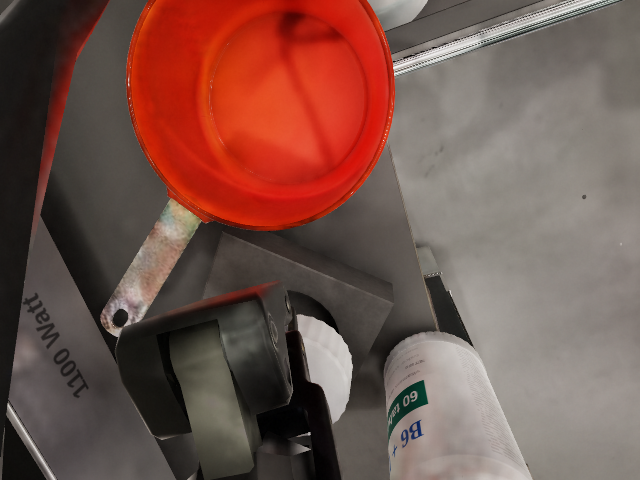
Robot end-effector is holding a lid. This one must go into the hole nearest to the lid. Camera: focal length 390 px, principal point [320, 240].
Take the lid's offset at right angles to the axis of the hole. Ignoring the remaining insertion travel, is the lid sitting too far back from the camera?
Yes.

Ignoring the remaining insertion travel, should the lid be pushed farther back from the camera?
No.

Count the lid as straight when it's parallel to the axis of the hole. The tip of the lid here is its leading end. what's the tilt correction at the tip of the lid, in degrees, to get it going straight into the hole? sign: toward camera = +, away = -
+3°

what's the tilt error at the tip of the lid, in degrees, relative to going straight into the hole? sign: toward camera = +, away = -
-3°

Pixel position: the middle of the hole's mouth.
[287, 337]

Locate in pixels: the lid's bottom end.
[298, 363]

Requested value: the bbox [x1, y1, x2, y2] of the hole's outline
[236, 289, 339, 381]

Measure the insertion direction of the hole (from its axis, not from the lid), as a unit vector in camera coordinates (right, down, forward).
[0.13, -0.31, 0.94]

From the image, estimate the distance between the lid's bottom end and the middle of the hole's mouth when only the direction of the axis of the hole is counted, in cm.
1.20

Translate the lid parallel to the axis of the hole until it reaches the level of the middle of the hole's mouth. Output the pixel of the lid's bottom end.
[302, 349]

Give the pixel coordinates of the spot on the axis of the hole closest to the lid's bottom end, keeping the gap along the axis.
[282, 351]

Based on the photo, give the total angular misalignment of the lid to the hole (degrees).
3
